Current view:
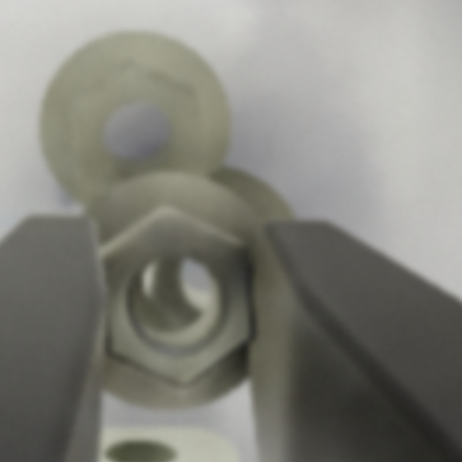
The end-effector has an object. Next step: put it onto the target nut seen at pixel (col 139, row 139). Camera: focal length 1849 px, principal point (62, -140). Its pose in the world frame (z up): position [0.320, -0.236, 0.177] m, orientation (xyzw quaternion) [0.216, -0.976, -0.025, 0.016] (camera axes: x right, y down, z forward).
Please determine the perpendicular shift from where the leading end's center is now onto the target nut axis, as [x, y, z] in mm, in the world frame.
[2.7, -4.5, 0.0]
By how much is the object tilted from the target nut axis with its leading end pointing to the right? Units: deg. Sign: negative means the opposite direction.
-1
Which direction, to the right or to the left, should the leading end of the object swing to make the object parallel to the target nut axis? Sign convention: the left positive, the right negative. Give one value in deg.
-1
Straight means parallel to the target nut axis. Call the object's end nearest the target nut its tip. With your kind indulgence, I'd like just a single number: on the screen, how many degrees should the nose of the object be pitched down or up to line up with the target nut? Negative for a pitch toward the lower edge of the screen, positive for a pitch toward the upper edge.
+9°
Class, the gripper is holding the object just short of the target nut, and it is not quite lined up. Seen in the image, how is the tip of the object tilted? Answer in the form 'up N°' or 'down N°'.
down 9°
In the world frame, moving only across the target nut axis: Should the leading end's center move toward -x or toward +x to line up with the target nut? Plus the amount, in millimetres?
+x, 3 mm
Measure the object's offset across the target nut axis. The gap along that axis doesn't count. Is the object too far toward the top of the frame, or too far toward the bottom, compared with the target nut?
Too far toward the bottom
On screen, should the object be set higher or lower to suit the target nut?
higher
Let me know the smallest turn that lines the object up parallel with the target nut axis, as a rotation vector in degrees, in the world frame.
[-8, -3, 0]
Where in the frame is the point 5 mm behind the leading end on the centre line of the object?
(175, 300)
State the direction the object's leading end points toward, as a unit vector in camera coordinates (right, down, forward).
[-0.03, 0.10, 0.99]
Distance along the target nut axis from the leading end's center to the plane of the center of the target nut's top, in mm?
Can't tell exactly when looking along the axis: probably 14 to 28 mm. A look from the side would help.
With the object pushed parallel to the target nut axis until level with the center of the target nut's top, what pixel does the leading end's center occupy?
(147, 212)
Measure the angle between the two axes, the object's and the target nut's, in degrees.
9°
